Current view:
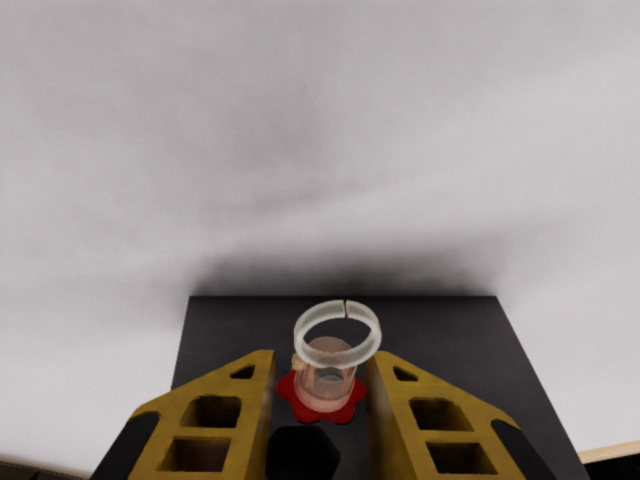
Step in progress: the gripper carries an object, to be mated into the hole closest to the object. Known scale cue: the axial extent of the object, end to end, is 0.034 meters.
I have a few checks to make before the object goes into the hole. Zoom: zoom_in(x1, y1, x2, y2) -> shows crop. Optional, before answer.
zoom_in(170, 220, 430, 480)
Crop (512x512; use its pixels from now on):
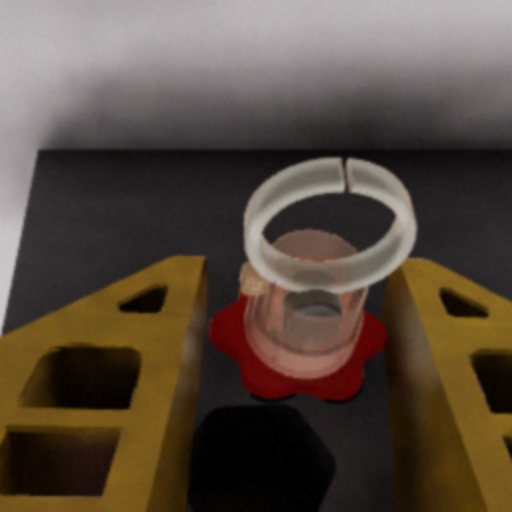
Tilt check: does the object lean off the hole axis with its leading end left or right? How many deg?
4° left
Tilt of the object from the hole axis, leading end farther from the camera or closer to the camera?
closer
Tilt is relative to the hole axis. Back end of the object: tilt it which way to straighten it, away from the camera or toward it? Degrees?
Toward the camera, 5°
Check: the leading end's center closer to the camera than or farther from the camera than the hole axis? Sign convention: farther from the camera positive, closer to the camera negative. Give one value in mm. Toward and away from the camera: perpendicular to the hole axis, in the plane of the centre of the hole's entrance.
7
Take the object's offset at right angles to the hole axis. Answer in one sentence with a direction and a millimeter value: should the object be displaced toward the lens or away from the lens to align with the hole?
It should be displaced 7 mm toward the lens.
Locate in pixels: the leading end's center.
(296, 341)
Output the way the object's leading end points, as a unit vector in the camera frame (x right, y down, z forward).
[-0.17, 0.79, 0.58]
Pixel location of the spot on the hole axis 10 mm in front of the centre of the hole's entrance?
(259, 440)
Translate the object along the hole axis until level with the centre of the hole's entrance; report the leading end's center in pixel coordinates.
(280, 429)
